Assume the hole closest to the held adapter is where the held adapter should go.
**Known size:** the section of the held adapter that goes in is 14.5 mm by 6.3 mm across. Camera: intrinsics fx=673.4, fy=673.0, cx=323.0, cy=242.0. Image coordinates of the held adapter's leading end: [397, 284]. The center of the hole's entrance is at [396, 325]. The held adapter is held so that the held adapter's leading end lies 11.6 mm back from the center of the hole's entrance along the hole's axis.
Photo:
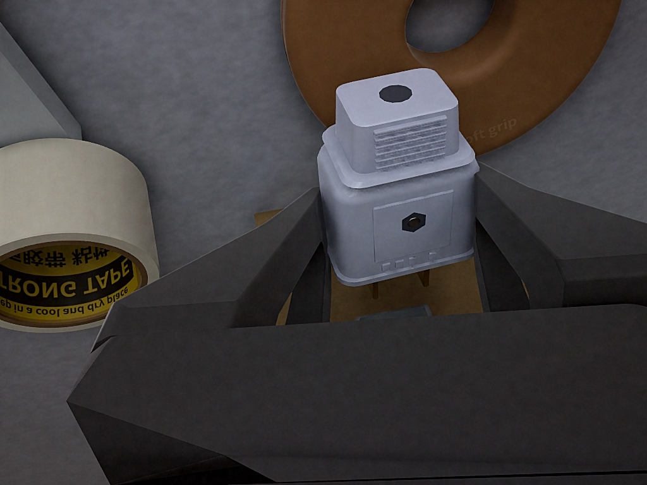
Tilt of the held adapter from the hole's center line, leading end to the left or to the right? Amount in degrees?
0.7 deg right

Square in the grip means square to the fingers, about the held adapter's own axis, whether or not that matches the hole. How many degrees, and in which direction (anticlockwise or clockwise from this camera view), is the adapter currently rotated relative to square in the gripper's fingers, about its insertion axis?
16.4°, anticlockwise

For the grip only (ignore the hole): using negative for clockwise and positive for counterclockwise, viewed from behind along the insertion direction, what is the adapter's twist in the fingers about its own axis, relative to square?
16.4°

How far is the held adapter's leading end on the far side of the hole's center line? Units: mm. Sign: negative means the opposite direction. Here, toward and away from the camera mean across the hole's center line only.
3.2

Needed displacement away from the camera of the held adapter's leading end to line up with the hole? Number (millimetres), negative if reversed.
-3.2

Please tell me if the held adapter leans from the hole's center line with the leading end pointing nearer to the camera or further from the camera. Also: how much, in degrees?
1.5 deg further

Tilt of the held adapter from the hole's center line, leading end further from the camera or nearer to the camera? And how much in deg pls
1.5 deg further

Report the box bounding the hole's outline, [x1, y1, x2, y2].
[359, 306, 434, 345]

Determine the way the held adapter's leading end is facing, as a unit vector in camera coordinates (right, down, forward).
[0.08, 0.72, 0.68]

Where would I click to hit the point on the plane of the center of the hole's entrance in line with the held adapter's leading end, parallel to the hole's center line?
[397, 315]

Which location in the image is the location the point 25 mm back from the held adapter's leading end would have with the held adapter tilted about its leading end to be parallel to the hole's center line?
[398, 207]
